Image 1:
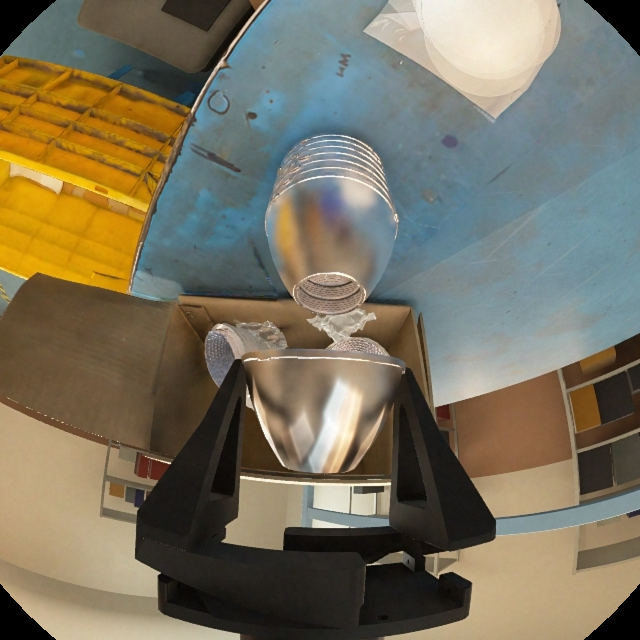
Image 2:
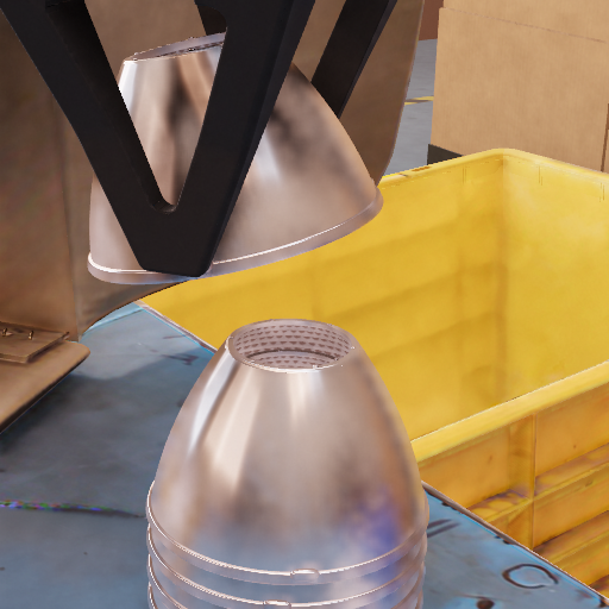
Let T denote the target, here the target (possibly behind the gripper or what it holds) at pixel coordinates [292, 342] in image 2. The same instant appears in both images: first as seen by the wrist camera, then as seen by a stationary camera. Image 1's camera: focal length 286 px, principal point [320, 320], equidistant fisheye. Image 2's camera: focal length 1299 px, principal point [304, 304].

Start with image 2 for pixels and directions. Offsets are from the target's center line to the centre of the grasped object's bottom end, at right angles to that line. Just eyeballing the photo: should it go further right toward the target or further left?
It should go further right.
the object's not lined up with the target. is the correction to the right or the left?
to the right
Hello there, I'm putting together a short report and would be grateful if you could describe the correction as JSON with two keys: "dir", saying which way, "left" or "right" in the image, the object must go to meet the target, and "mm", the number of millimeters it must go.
{"dir": "right", "mm": 13.9}
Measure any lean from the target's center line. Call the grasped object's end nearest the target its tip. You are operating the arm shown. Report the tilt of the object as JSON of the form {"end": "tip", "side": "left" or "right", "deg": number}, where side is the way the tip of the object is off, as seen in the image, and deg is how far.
{"end": "tip", "side": "right", "deg": 14}
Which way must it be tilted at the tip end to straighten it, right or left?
left
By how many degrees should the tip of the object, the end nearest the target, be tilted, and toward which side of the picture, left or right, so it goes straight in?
14° to the left
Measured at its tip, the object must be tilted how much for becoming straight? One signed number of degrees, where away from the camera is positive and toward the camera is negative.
+4°
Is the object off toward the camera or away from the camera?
away from the camera
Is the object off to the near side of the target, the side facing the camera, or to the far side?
far
